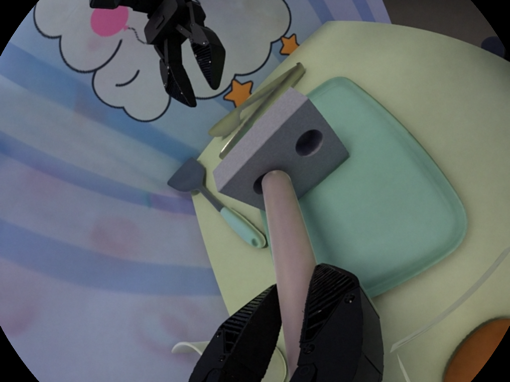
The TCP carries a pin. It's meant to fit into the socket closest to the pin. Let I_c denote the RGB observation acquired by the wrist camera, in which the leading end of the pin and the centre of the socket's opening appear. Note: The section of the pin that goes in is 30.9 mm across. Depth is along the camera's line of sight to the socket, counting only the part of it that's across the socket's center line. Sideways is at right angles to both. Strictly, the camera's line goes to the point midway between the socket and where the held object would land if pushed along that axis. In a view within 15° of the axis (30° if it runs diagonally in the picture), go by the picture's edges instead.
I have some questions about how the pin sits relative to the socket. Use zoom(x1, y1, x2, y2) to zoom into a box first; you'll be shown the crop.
zoom(200, 110, 360, 270)
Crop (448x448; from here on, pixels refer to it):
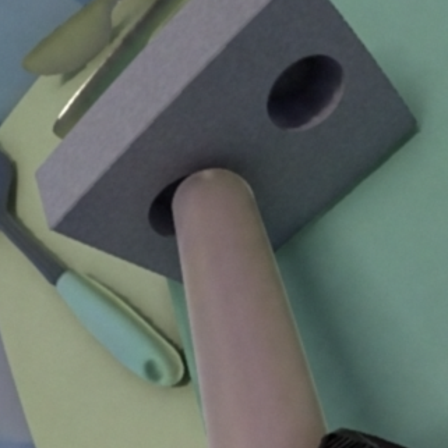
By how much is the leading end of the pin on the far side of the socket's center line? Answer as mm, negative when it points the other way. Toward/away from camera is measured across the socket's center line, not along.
-3
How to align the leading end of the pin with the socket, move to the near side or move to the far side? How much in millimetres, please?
3 mm to the far side
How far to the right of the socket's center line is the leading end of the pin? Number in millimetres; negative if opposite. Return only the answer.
9
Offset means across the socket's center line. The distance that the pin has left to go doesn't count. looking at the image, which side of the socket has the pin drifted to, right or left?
right
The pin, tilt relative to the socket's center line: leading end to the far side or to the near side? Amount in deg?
12 degrees to the far side
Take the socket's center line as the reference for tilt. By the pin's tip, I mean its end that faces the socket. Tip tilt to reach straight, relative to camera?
12° toward the camera.
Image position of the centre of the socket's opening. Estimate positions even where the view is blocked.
(190, 207)
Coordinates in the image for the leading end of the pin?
(212, 199)
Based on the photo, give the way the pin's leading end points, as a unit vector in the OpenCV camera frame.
[-0.07, -0.64, 0.77]
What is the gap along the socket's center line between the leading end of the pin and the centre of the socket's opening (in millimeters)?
4
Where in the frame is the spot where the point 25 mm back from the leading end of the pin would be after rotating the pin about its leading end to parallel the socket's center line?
(239, 246)
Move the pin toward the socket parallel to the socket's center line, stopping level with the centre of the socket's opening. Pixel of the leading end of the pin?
(208, 192)
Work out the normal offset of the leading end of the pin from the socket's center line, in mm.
9
